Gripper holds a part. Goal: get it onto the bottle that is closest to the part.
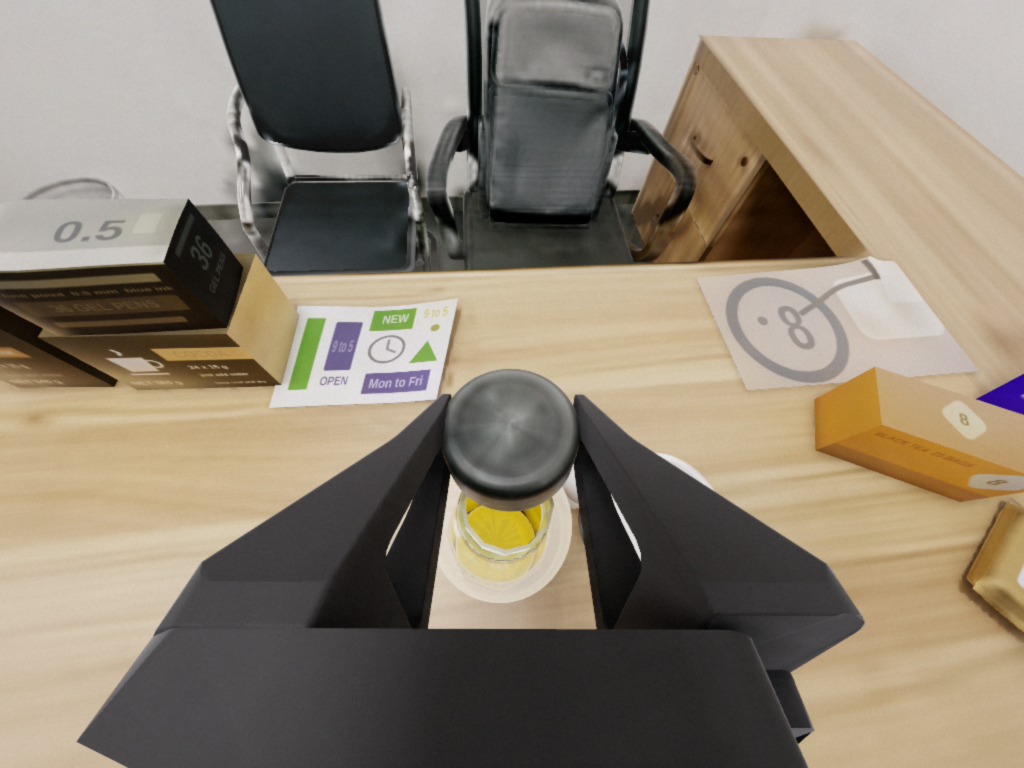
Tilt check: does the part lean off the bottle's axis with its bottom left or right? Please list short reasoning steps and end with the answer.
Bottom at (510, 446)
10 mm back along its center line: (510, 434)
If it were straight, that would be at (512, 436)
The difference has a component of 2.2 px left
At about 3.27 px/mm, that's 2.2 / 3.27 = 0.7 mm
Its back end leans asin(0.7 / 10) = 4° that way, so its bottom points right
=> right

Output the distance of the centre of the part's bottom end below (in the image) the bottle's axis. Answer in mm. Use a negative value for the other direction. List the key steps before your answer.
Bottom at (510, 446), bottle at (507, 502)
Gap along the axis ≈ 29.3 mm
Pushed straight on, it lands at (506, 469)
Its miss has a component of 32.8 px toward the top of the picture
Scale that way ≈ 2.59 px/mm
Offset = 32.8 / 2.59 = 12.7 mm
=> -12.7

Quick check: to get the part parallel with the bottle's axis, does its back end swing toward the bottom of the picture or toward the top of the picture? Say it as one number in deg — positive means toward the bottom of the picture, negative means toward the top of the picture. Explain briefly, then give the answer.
Bottom at (510, 446)
10 mm back along its center line: (510, 434)
If it were straight, that would be at (512, 436)
The difference has a component of 2.0 px toward the top of the picture
At about 3.11 px/mm, that's 2.0 / 3.11 = 0.6 mm
Its back end leans asin(0.6 / 10) = 3° that way, so its bottom points toward the bottom of the picture
=> 3
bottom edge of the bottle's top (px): (507, 553)
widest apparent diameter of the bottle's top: 96 px
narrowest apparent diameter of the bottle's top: 92 px
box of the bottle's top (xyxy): [461, 457, 553, 553]
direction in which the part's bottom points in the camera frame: [0.01, 0.52, 0.85]
